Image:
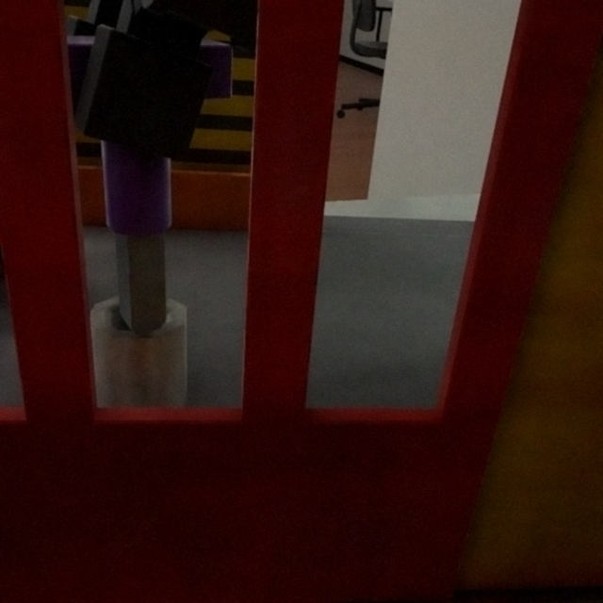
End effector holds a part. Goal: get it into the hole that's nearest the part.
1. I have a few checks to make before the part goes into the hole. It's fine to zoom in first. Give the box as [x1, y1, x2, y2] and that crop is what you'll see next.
[40, 200, 250, 410]
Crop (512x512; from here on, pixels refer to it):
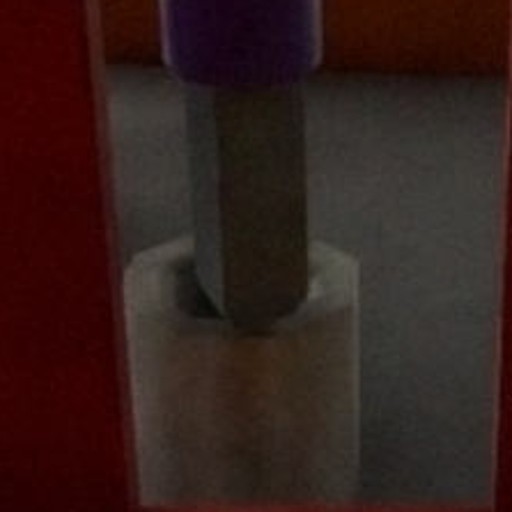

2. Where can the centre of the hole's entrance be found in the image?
(240, 278)

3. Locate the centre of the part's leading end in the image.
(253, 310)

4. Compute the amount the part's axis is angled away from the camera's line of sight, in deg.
61°

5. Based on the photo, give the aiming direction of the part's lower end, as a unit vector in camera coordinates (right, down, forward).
[-0.07, 0.89, 0.45]

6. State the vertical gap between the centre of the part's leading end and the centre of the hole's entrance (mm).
2 mm

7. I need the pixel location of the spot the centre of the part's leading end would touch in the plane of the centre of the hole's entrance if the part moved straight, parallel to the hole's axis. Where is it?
(254, 327)

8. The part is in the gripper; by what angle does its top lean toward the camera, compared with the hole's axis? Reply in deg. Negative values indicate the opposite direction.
0

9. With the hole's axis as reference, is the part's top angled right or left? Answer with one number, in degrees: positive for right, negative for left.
0

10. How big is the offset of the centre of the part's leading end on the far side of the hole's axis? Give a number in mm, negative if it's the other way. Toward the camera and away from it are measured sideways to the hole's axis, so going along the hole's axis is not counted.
-10

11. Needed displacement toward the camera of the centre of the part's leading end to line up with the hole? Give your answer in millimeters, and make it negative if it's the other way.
-10

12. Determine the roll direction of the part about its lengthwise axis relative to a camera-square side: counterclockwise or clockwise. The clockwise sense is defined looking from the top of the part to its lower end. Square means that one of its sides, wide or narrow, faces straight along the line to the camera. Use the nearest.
counterclockwise
